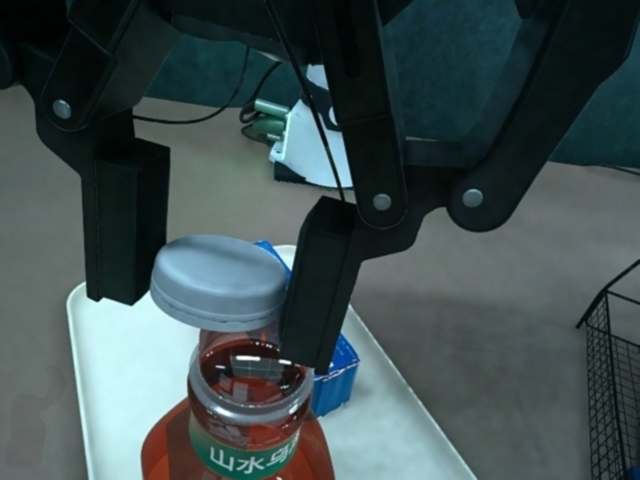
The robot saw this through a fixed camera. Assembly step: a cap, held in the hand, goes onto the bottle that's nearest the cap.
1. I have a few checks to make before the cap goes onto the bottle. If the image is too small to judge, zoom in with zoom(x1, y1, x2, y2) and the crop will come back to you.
zoom(20, 130, 360, 470)
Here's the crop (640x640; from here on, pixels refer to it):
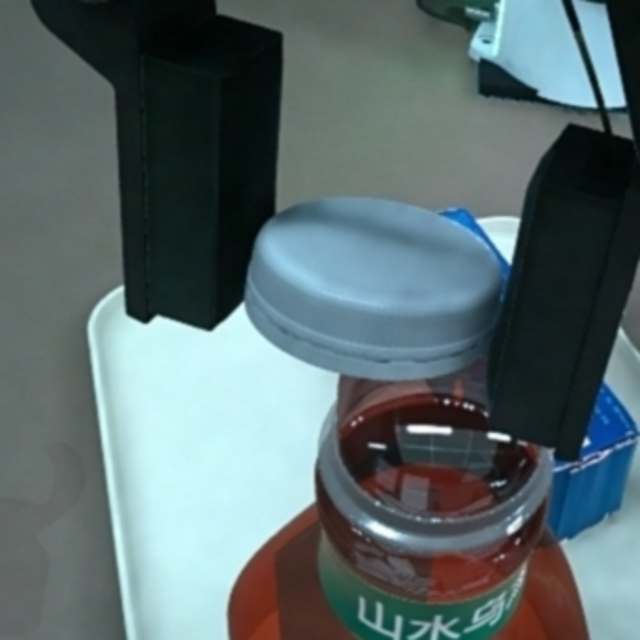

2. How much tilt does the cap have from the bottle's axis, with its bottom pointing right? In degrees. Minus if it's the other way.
-6

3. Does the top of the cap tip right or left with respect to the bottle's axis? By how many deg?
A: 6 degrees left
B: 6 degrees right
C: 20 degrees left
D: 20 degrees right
B

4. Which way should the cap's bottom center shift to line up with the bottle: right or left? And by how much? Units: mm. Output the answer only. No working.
13.0 mm right

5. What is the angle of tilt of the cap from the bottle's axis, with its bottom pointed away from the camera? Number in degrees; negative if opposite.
-15

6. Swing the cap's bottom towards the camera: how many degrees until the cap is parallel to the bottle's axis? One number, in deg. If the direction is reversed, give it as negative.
-15

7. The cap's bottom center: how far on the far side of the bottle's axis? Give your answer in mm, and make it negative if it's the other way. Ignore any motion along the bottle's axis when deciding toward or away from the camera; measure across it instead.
7.7

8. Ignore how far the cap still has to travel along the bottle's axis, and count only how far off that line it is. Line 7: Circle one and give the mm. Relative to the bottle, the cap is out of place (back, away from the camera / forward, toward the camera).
Back, away from the camera, 7.7 mm
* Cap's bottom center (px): (373, 309)
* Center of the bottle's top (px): (446, 389)
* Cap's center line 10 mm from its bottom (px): (384, 255)
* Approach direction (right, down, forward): [-0.17, 0.79, 0.59]
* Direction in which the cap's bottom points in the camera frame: [-0.25, 0.90, 0.35]
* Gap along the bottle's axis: 9.6 mm
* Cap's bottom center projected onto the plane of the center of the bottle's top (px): (371, 349)
